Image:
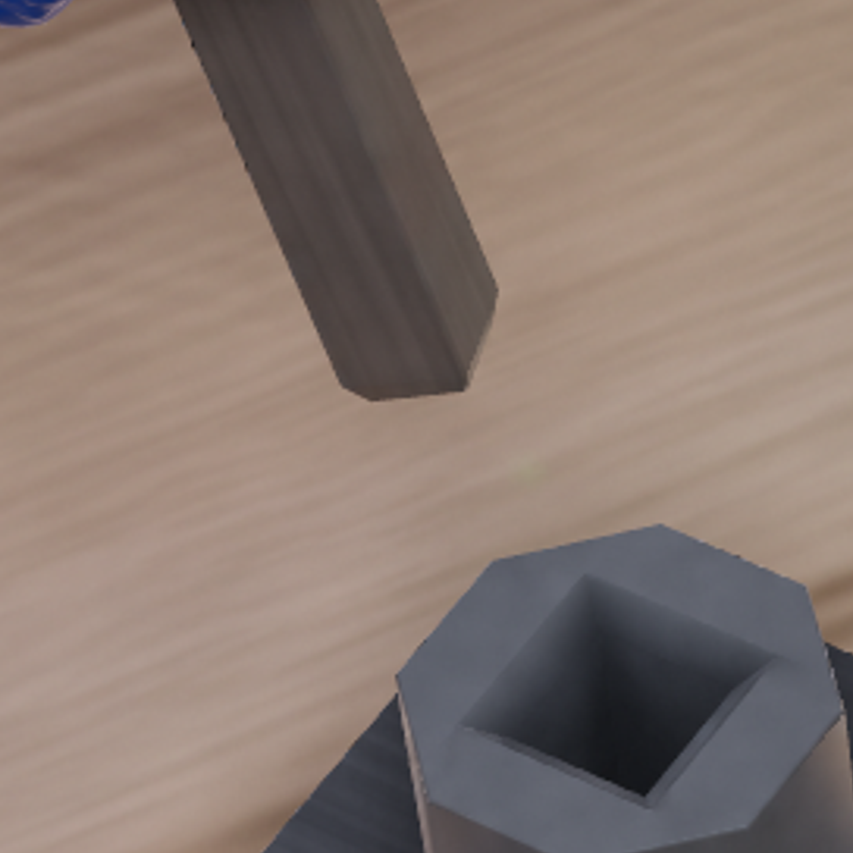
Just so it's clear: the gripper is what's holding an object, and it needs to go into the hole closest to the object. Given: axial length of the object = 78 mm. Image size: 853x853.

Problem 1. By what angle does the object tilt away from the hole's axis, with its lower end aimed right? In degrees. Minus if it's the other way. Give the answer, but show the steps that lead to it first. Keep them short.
Lower end at (431, 365)
20 mm back along its center line: (309, 81)
If it were straight, that would be at (390, 108)
The difference has a component of 76.3 px left
At about 18.77 px/mm, that's 76.3 / 18.77 = 4.1 mm
Its rear end leans asin(4.1 / 20) = 12° that way, so its lower end points right
Final answer: 12
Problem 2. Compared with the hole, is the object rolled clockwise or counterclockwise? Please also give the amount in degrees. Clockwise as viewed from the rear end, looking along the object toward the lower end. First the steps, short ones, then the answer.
Across its lower end, its midline runs from (371, 371) to (491, 358)
Matched to the hole, that would run from (382, 355) to (481, 374)
So it's rolled about 22° counterclockwise
Final answer: 22° counterclockwise
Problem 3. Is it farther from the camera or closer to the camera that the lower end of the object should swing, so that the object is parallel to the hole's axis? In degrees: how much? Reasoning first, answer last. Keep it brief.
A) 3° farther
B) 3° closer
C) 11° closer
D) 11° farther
Lower end at (431, 365)
20 mm back along its center line: (309, 81)
If it were straight, that would be at (390, 108)
The difference has a component of 49.3 px farther from the camera
At about 13.21 px/mm, that's 49.3 / 13.21 = 3.7 mm
Its rear end leans asin(3.7 / 20) = 11° that way, so its lower end points closer to the camera
Final answer: D
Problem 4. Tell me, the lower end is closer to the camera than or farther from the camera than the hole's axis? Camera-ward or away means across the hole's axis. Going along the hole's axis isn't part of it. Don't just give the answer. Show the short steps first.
Lower end at (431, 365), hole at (618, 690)
Gap along the axis ≈ 25.7 mm
Pushed straight in, it lands at (481, 674)
Its miss has a component of 35.8 px farther from the camera
Scale that way ≈ 13.21 px/mm
Offset = 35.8 / 13.21 = 2.7 mm
Final answer: Farther
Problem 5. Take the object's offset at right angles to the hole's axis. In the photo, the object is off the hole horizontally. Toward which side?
The left side
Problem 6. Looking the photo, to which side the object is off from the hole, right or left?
Left
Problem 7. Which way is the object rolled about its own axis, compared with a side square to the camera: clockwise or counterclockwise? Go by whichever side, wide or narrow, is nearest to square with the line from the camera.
Clockwise
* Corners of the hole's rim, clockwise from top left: (588, 582), (765, 658), (648, 800), (470, 722)
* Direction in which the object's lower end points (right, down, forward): [0.33, 0.75, 0.58]
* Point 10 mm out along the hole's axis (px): (601, 572)
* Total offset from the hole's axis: 8.0 mm
